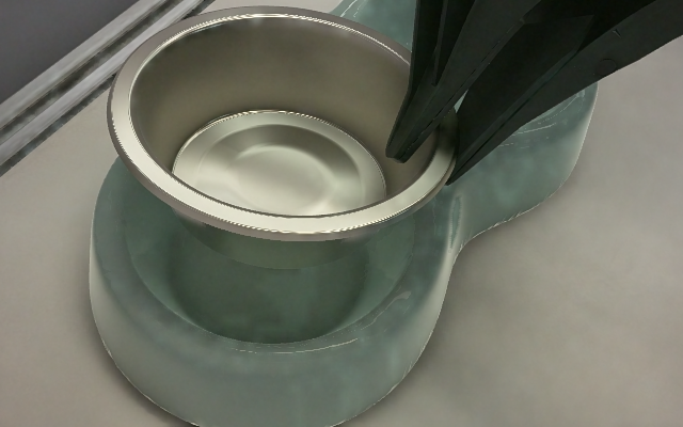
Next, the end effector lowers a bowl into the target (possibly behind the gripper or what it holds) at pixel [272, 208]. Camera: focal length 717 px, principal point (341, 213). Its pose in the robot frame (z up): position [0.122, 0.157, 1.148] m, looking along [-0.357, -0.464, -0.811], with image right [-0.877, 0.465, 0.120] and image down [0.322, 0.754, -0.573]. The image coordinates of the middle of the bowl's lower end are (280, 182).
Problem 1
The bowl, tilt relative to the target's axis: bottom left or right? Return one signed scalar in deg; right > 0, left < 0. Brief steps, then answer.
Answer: Bottom at (280, 182)
30 mm back along its center line: (286, 129)
If it were straight, that would be at (284, 135)
The difference has a component of 1.6 px right
At about 2.57 px/mm, that's 1.6 / 2.57 = 0.6 mm
Its top leans asin(0.6 / 30) = 1° that way, so its bottom points left
=> -1

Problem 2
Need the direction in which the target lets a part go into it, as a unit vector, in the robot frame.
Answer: [0.00, 0.00, -1.00]

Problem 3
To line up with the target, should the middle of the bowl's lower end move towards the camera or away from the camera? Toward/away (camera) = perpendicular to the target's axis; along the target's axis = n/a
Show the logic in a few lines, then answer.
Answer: Bottom at (280, 182), target at (272, 208)
Gap along the axis ≈ 7.9 mm
Pushed straight in, it lands at (279, 193)
Its miss has a component of 15.6 px away from the camera
Scale that way ≈ 1.88 px/mm
Offset = 15.6 / 1.88 = 8.3 mm
=> towards

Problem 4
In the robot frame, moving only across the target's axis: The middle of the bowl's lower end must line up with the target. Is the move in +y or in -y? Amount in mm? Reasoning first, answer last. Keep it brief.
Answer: Move right ≈ -2.6 mm, along [-0.88, 0.48, 0.00]
Move away from the camera ≈ -8.3 mm, along [-0.48, -0.88, 0.00]
y: -2.6 × 0.48 + -8.3 × -0.88 = 6.1 mm
=> +y, 6.1 mm

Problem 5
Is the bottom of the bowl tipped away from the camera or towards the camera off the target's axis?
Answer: towards

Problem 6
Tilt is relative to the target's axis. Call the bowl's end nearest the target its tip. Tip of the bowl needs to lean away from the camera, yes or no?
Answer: Yes

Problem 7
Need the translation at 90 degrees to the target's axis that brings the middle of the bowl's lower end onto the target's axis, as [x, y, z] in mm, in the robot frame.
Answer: [6.3, 6.0, 0.0]

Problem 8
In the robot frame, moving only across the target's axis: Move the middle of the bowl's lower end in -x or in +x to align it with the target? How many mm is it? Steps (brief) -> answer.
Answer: Move right ≈ -2.6 mm, along [-0.88, 0.48, 0.00]
Move away from the camera ≈ -8.3 mm, along [-0.48, -0.88, 0.00]
x: -2.6 × -0.88 + -8.3 × -0.48 = 6.3 mm
=> +x, 6.3 mm

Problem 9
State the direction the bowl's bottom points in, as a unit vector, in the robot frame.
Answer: [0.08, 0.10, -0.99]

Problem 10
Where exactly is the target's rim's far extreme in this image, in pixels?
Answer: (281, 101)

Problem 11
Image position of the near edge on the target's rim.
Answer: (261, 344)

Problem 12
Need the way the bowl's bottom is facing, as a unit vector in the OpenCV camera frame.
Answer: [-0.14, 0.67, 0.73]

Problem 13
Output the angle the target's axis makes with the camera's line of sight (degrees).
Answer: 35°

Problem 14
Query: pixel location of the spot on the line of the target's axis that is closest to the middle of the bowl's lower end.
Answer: (273, 197)

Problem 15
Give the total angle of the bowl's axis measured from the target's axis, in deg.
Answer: 7°
